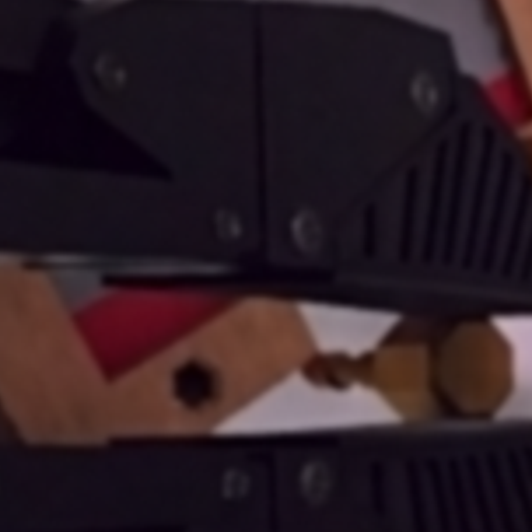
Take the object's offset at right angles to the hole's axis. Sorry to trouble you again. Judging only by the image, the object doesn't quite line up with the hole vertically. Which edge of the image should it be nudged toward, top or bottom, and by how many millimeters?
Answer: Bottom, 2.0 mm
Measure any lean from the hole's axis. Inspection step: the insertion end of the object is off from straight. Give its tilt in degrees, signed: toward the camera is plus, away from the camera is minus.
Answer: -8°
